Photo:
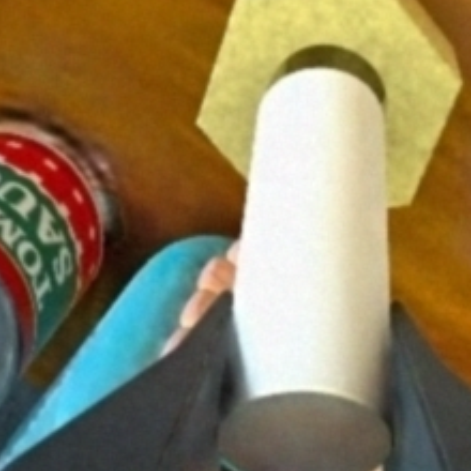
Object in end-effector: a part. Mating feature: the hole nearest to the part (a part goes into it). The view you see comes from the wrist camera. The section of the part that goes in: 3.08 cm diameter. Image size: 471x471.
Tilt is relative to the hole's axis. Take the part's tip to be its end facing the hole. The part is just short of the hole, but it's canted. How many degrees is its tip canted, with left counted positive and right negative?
+4°
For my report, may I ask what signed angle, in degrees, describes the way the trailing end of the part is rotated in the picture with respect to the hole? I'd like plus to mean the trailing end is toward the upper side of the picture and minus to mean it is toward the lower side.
-22°
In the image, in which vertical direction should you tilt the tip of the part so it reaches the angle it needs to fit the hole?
Down
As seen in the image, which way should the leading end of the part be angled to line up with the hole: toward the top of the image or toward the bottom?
bottom
